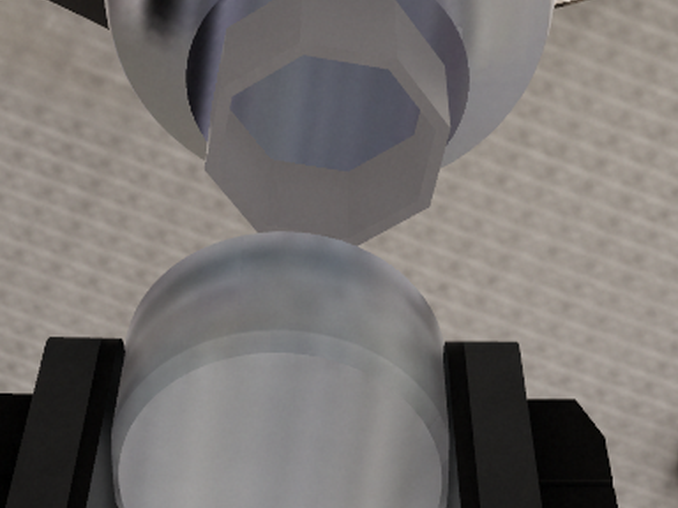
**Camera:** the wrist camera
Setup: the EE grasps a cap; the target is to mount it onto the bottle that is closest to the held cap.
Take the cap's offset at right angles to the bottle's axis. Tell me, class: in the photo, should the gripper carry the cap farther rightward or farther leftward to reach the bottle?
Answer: It should carry it farther rightward.
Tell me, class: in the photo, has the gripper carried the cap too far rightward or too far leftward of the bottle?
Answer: It has carried it too far leftward.
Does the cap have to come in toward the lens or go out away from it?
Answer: in
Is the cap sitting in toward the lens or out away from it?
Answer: out
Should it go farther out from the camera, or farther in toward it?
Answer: Farther in toward the camera, 12 mm.
